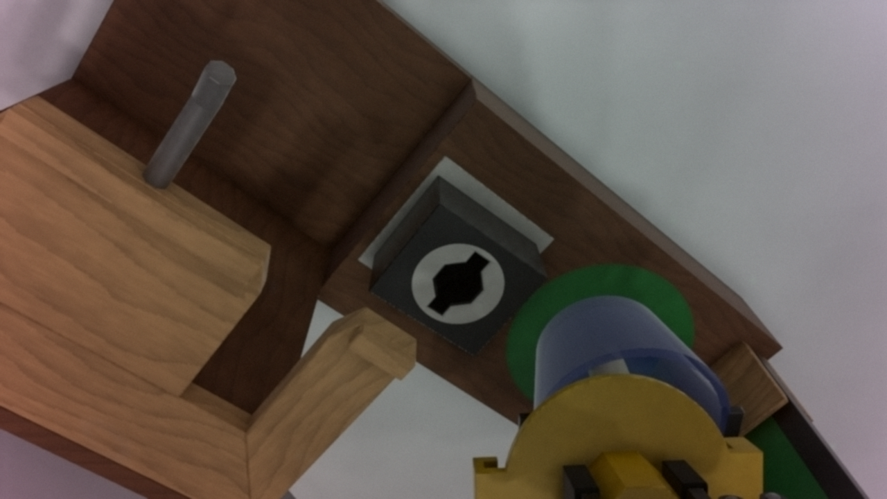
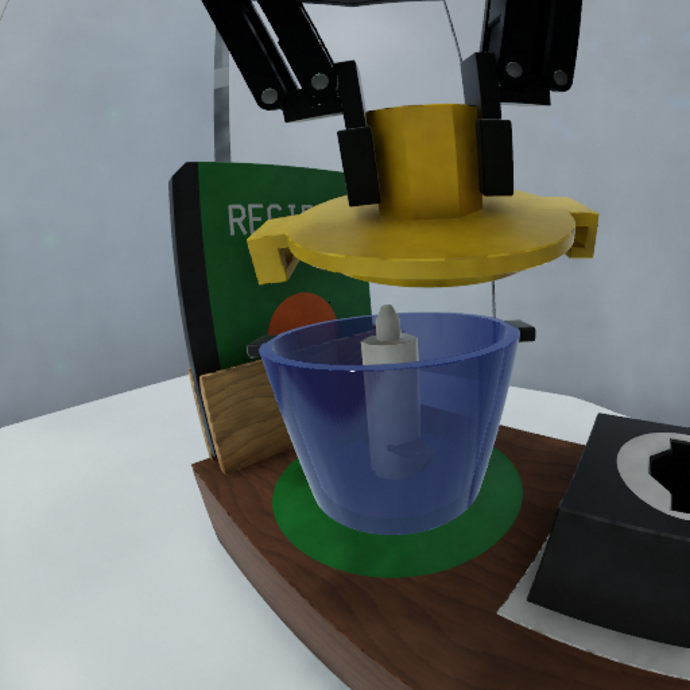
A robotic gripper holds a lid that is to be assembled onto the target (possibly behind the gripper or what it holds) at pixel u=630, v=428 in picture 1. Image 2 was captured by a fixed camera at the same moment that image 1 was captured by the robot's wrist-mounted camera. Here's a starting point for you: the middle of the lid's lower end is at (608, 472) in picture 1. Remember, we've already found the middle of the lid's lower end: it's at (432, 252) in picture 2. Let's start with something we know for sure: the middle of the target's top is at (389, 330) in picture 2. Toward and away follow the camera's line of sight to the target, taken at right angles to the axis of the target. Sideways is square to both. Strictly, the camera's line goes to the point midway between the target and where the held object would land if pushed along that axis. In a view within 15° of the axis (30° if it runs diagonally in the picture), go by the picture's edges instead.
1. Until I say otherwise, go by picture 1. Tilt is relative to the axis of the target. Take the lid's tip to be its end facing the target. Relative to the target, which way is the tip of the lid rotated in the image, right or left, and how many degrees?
Left, 8 degrees

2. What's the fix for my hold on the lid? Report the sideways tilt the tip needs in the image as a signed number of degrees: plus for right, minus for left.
8°

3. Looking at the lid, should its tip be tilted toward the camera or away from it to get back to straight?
toward

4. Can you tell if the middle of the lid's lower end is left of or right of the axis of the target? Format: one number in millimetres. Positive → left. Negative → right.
11.6
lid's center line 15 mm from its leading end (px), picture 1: (622, 494)
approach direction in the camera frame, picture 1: [-0.02, -0.46, 0.89]
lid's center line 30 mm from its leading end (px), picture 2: (422, 133)
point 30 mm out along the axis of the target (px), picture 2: (379, 216)
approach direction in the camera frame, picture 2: [0.10, 0.97, 0.22]
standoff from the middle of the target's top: 19.5 mm
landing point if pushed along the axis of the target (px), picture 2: (436, 328)
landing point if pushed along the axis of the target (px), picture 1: (594, 429)

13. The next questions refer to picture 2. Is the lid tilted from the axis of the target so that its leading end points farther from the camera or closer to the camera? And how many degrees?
farther, 23°

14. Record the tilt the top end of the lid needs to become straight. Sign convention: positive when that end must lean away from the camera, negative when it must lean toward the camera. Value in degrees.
23°
